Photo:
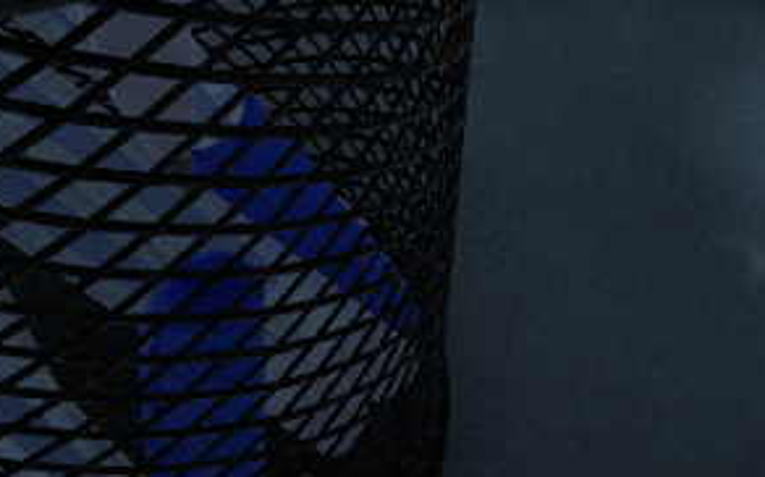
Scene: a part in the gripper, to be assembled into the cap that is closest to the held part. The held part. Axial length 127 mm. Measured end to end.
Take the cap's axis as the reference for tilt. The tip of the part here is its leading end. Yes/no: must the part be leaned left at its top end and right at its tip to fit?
no
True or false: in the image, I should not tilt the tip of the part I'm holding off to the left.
False
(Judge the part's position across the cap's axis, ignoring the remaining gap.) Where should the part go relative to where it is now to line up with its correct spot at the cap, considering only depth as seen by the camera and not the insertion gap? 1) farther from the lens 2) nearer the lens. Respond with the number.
1
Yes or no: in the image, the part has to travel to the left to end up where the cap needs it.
No
